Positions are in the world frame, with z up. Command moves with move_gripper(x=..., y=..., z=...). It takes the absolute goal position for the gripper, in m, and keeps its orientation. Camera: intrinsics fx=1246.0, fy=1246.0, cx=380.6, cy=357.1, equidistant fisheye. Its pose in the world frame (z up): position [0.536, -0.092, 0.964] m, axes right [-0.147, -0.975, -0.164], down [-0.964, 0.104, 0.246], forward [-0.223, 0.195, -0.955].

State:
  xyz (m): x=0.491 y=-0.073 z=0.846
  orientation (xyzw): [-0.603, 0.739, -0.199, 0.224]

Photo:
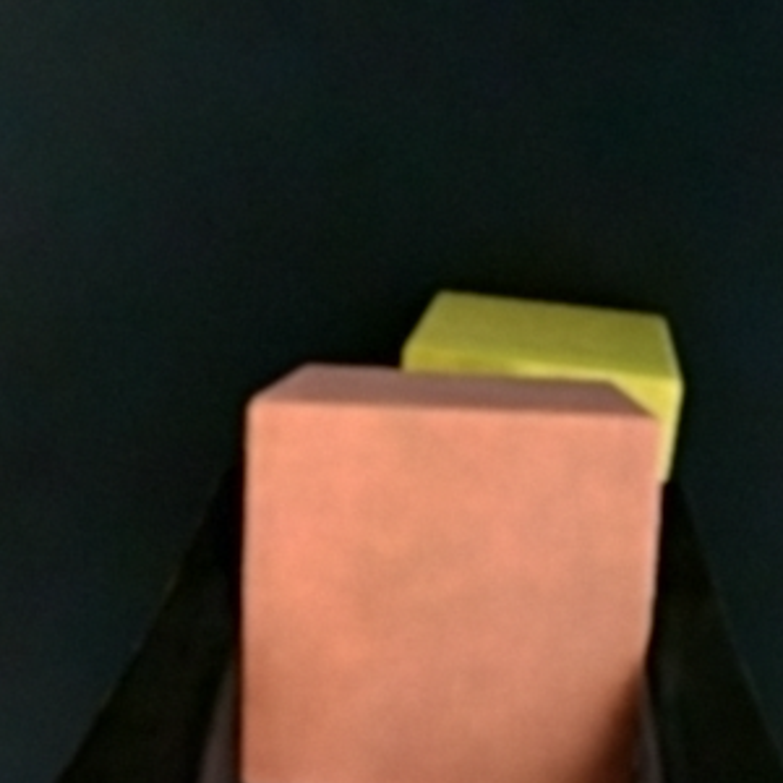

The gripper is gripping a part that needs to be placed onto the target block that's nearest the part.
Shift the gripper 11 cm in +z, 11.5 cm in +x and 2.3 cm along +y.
move_gripper(x=0.606, y=-0.050, z=0.956)

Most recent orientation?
[-0.603, 0.739, -0.199, 0.224]

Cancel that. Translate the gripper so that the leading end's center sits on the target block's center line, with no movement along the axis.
move_gripper(x=0.487, y=-0.080, z=0.846)
